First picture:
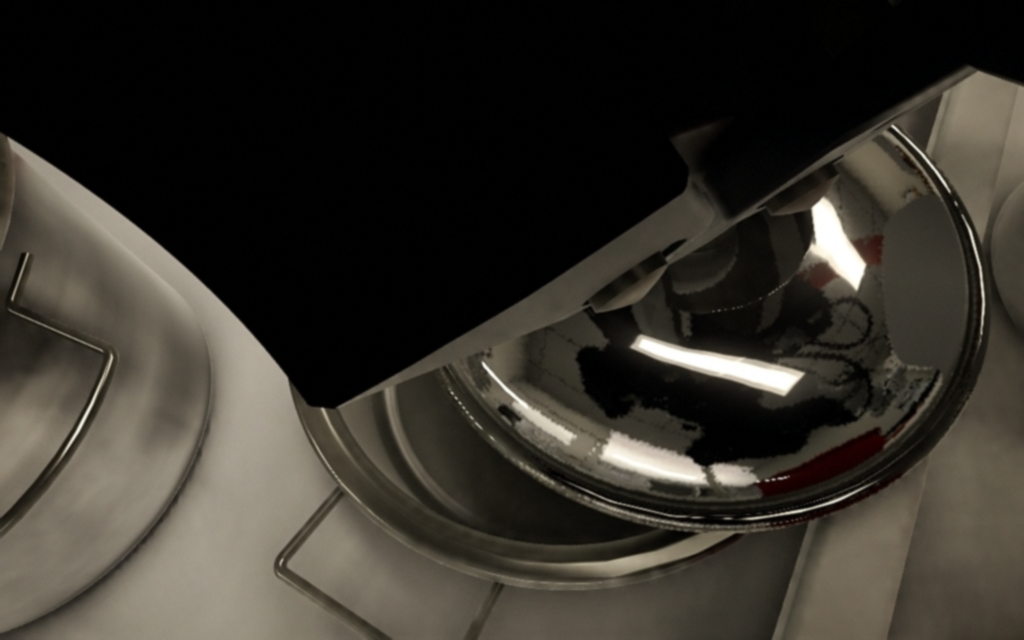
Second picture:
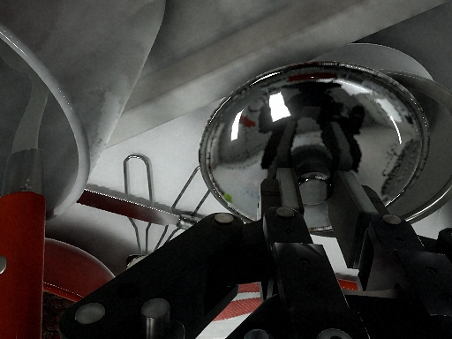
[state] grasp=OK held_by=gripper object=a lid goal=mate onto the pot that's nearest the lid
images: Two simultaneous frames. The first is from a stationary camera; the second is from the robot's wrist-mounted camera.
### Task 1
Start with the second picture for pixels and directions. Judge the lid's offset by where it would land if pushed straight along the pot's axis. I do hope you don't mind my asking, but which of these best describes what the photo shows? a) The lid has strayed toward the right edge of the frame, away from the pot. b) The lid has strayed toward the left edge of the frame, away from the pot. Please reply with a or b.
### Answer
b
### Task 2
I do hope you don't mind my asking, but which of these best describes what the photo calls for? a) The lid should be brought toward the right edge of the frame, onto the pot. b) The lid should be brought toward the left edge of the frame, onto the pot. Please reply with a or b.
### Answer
a
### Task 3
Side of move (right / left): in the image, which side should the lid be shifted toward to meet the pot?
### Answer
Right
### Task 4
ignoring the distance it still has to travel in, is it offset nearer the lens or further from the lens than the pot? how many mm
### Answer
nearer the lens, 13 mm
